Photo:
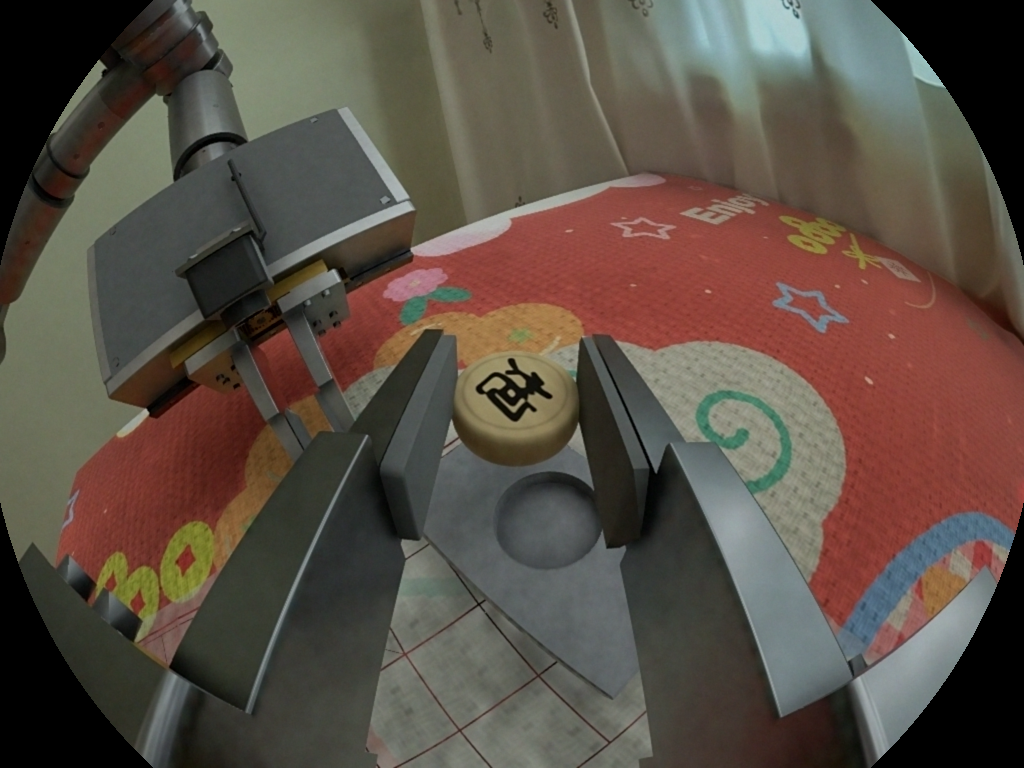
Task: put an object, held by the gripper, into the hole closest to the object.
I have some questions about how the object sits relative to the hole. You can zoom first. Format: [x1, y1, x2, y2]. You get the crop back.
[370, 270, 700, 600]
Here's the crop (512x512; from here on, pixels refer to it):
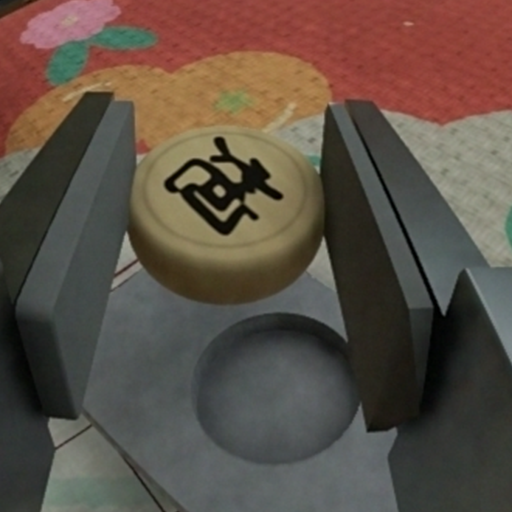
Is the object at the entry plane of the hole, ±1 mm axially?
no
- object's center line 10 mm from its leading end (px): (226, 188)
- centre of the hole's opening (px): (275, 383)
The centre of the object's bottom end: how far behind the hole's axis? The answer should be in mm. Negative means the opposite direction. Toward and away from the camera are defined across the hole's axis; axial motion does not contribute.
12.9
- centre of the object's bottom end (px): (225, 235)
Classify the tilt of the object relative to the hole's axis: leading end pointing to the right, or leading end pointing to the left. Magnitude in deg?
8° left
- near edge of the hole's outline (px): (290, 463)
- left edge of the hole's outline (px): (190, 397)
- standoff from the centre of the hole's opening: 25.8 mm
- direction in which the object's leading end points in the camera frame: [-0.01, 0.72, 0.69]
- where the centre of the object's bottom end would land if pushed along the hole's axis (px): (243, 326)
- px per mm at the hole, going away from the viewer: 5.1
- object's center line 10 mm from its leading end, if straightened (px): (215, 188)
